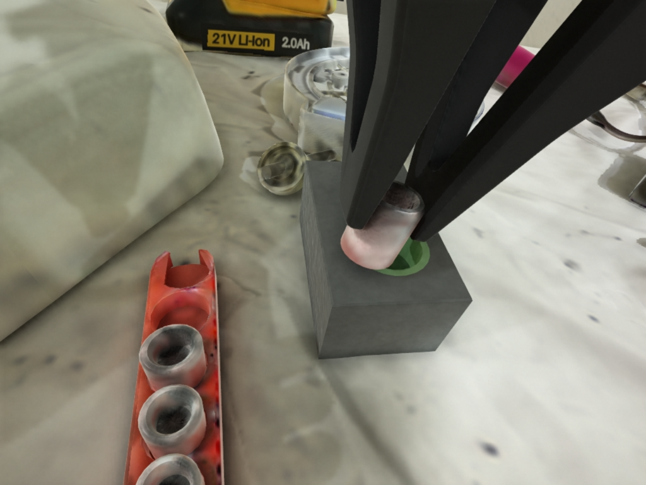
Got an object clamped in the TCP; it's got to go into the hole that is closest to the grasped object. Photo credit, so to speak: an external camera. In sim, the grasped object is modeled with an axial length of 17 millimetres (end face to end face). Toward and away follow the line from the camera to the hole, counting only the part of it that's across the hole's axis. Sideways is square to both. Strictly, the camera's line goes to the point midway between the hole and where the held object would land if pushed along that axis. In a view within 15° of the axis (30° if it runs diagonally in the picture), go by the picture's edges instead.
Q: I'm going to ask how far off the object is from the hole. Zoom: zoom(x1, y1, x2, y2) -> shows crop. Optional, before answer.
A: zoom(230, 160, 450, 380)
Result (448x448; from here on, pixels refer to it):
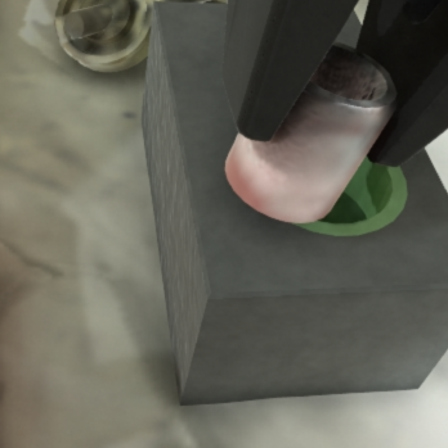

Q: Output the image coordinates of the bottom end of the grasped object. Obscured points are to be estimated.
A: (279, 181)

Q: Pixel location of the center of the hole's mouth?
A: (326, 173)

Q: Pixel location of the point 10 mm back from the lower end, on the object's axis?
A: (313, 118)

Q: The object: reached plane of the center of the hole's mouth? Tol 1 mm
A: no

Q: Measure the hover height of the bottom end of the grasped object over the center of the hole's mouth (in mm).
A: 6.7

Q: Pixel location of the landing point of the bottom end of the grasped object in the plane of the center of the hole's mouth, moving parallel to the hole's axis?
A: (268, 216)

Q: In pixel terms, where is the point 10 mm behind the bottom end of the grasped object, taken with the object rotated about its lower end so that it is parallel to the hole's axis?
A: (299, 119)

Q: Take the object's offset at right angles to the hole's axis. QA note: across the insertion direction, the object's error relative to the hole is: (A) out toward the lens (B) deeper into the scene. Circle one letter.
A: A

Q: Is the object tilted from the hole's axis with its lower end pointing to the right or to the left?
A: left

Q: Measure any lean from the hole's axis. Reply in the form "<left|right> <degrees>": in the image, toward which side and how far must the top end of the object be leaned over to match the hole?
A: left 7.7

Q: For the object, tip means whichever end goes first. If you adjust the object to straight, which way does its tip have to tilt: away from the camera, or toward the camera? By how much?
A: Away from the camera, 7.0 degrees
